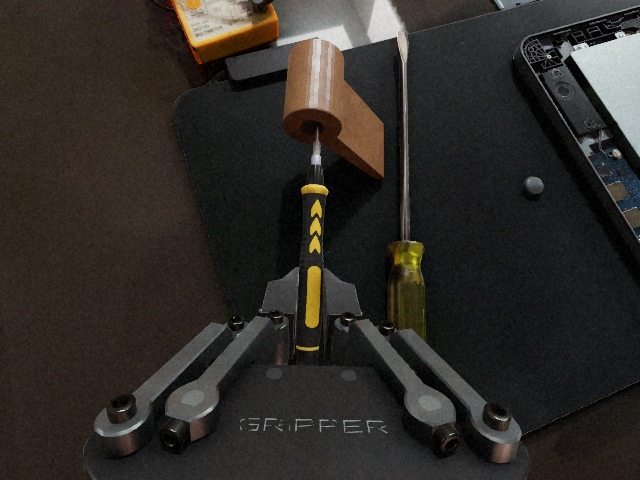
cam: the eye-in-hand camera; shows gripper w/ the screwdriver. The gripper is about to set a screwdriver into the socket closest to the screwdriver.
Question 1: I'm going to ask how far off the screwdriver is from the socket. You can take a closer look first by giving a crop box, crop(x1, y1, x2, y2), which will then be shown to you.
crop(270, 90, 370, 190)
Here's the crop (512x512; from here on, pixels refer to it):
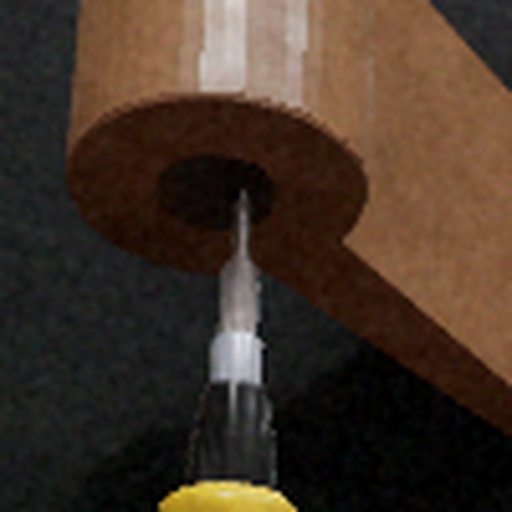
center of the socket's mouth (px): (216, 193)
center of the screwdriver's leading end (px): (244, 188)
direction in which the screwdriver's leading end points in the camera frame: [0.04, -1.00, 0.08]
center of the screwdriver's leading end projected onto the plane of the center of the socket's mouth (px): (244, 181)
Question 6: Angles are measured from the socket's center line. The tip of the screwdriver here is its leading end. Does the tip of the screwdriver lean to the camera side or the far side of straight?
It leans to the camera side, by 12°.
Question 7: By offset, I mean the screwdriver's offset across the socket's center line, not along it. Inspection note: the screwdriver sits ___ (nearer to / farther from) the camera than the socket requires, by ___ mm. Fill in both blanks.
Nearer to, 2.6 mm
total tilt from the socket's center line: 12 degrees
